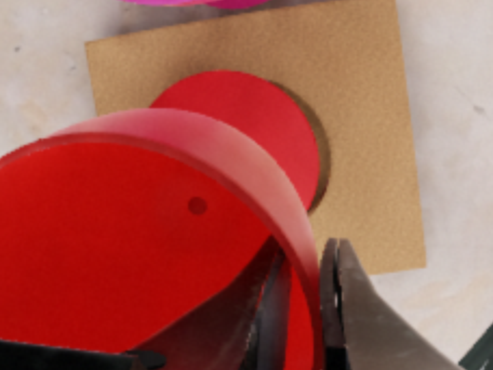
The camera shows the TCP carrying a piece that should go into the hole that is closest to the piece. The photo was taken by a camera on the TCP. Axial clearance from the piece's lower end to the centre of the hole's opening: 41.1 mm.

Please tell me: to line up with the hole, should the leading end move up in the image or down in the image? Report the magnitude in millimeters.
Down, 7.3 mm
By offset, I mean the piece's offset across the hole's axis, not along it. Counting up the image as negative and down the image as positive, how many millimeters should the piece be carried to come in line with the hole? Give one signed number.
+7.3 mm
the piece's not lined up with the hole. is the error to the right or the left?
to the left
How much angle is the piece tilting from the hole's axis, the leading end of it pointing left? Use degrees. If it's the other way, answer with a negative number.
-0.6
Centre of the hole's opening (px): (245, 162)
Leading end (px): (224, 165)
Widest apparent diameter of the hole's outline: 170 px
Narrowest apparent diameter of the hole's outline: 165 px
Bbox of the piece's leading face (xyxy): [132, 69, 319, 255]
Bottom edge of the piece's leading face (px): (227, 255)
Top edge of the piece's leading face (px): (222, 69)
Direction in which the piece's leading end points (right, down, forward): [0.01, -0.22, 0.98]
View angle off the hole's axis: 13.1 degrees
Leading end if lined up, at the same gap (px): (235, 182)
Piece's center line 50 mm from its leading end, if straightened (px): (205, 194)
